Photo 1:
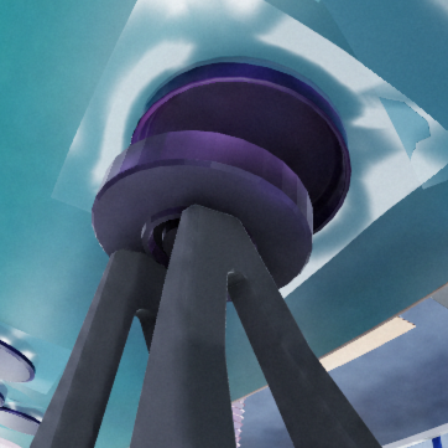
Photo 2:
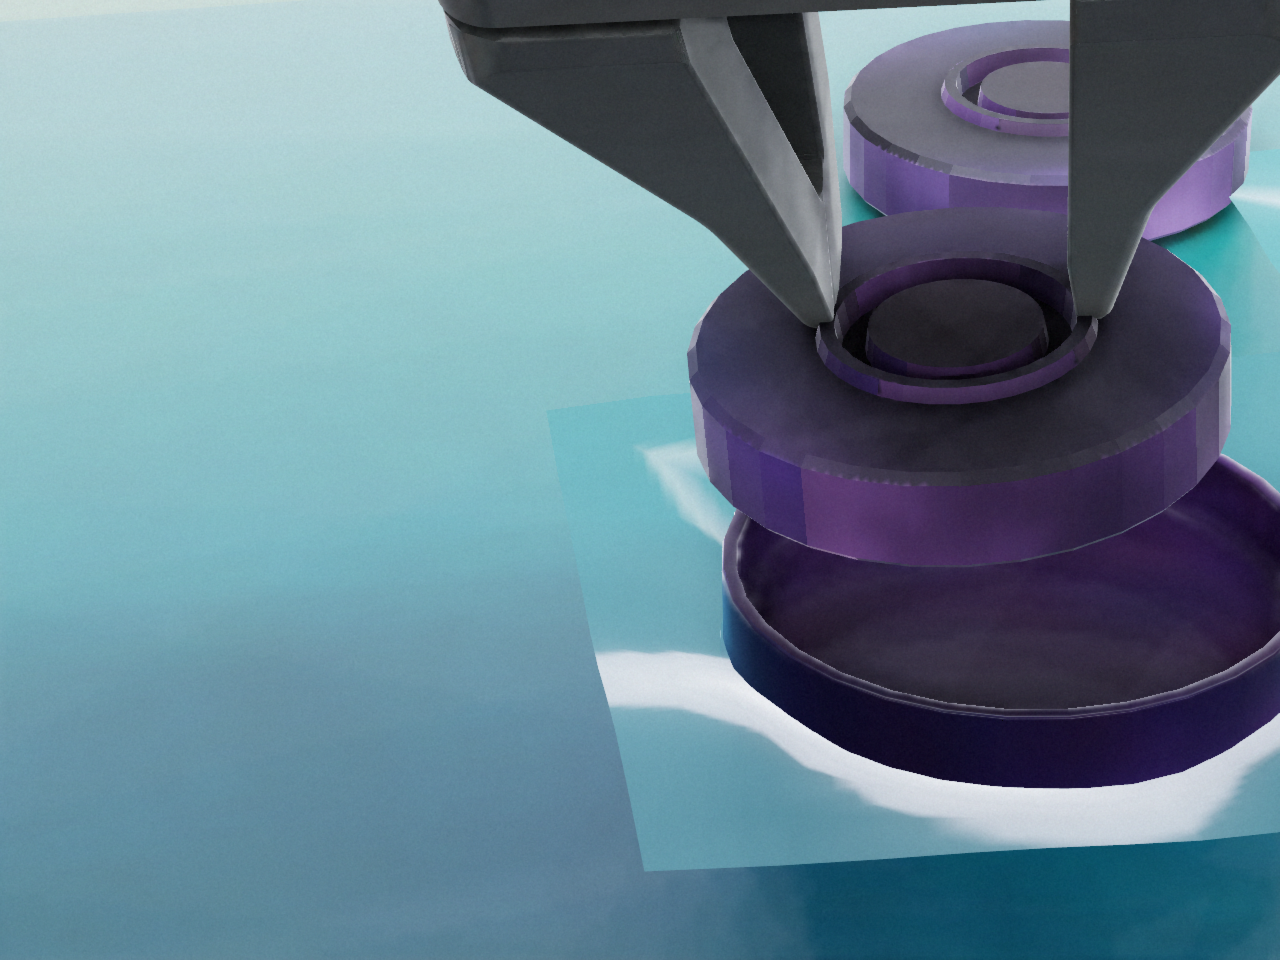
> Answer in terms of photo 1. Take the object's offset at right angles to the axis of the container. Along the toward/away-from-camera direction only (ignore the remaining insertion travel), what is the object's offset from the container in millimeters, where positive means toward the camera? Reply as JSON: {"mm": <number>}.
{"mm": -2.6}
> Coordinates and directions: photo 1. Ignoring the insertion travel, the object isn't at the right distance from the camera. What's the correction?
Bring it closer to the camera.
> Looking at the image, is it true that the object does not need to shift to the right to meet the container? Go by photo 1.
No
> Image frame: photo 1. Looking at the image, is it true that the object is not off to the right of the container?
Yes
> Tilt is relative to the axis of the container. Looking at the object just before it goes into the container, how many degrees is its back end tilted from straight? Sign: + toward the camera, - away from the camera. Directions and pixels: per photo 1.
-5°
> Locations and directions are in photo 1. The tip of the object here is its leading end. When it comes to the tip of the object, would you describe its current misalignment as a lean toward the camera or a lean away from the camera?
Toward
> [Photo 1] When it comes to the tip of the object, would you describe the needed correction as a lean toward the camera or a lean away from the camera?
Away
